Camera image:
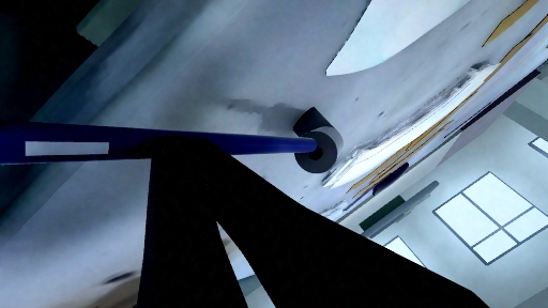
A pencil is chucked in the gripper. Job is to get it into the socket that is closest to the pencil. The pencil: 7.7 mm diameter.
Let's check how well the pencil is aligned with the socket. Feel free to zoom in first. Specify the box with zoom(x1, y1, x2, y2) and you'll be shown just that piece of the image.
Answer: zoom(240, 100, 350, 210)
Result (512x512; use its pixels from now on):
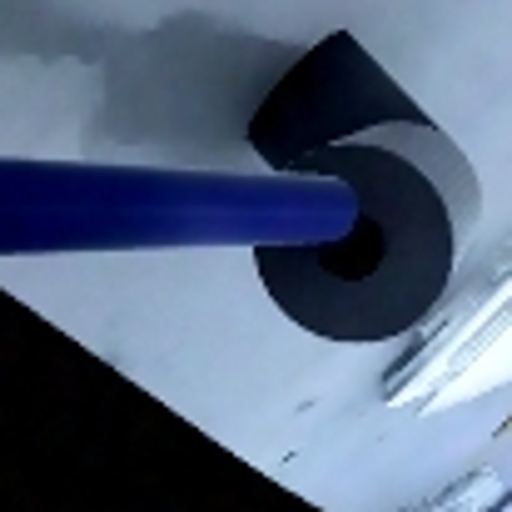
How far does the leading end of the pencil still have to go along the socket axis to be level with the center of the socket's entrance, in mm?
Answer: Can't tell exactly from nearly end-on: roughly 0 to 12 mm. A side view would settle it.
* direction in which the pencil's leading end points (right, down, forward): [0.62, -0.03, 0.79]
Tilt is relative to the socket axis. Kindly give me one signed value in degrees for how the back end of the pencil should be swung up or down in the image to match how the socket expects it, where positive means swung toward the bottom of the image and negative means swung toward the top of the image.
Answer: +7°
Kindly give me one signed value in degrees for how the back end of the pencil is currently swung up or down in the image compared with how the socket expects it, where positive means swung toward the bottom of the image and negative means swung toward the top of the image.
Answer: -7°
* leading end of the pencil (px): (336, 209)
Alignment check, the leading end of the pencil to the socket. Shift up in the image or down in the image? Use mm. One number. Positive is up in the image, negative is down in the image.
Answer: -5.1
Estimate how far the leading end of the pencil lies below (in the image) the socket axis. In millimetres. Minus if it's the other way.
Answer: -5.1
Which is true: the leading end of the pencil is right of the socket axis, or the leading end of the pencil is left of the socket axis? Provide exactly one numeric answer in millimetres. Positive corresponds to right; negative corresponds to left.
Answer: -0.7
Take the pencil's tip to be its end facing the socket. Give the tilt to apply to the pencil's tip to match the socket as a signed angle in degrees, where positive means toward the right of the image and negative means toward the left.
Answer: -17°
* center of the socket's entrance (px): (349, 245)
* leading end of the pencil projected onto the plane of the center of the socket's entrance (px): (345, 203)
